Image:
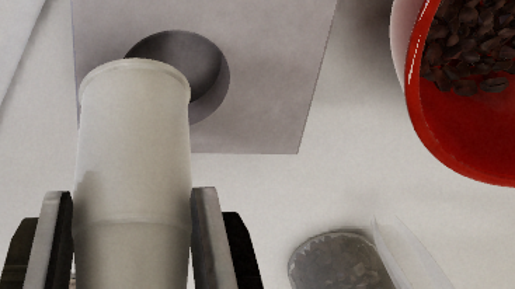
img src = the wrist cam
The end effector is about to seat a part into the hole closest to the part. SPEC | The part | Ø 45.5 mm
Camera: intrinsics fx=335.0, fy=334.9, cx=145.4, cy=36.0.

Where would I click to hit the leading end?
(134, 93)

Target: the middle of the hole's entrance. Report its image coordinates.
(173, 82)

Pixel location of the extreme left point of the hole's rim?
(117, 86)

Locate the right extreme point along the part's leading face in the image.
(190, 90)

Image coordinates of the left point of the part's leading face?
(80, 97)

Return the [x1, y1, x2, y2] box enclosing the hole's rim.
[117, 30, 229, 128]

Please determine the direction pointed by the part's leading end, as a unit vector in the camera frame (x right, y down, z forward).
[-0.03, -0.71, 0.70]

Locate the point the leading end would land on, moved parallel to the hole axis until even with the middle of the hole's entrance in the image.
(135, 82)

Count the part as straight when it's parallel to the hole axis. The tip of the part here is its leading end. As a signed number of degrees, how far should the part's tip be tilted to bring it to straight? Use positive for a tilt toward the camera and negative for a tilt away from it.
-21.9°

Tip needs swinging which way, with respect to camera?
Away from the camera.

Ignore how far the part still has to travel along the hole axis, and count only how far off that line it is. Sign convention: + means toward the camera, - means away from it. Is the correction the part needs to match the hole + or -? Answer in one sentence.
The correction is -.

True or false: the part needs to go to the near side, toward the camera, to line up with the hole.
False

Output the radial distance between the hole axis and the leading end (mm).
17
